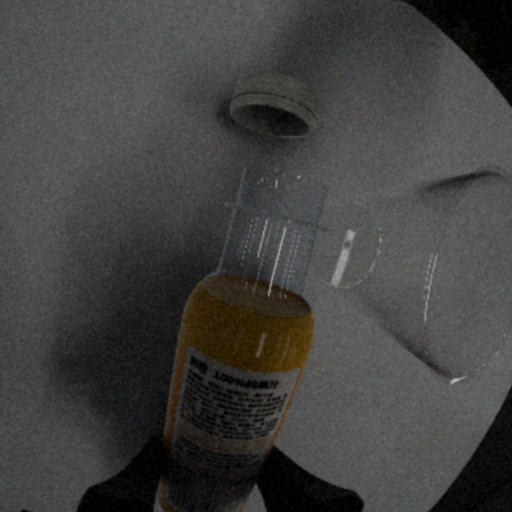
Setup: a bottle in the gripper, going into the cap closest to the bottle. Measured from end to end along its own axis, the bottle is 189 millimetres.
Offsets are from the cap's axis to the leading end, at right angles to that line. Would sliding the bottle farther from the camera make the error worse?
No
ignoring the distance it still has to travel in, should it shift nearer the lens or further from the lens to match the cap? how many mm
further from the lens, 17.1 mm
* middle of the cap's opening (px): (271, 121)
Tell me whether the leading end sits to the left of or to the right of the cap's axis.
right
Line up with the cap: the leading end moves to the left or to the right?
left
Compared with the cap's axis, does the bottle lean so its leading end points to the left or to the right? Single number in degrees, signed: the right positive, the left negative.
+1
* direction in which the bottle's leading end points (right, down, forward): [0.24, -0.96, -0.14]
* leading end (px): (287, 178)
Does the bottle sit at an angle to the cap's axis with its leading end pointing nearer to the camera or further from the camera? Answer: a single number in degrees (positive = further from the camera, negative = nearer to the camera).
-4
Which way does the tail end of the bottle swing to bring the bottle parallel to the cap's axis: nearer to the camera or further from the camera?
nearer
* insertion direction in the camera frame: [0.23, -0.97, -0.06]
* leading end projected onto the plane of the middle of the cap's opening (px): (301, 113)
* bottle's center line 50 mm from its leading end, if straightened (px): (255, 308)
